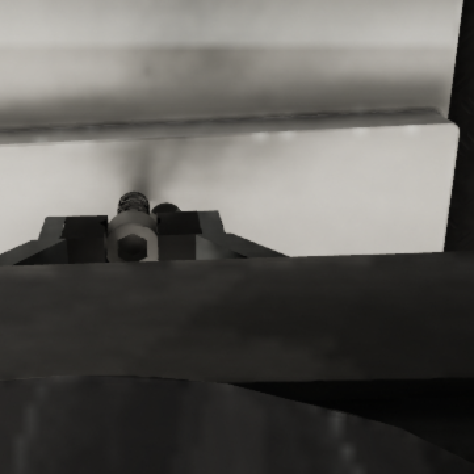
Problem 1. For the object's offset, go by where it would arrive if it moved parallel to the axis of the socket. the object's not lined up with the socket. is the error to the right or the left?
to the left
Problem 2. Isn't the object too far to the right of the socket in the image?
No
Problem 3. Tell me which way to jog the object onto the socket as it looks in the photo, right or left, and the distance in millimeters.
Right, 8 millimeters
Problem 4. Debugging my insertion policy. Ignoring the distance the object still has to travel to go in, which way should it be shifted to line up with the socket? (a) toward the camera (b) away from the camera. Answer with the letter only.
b
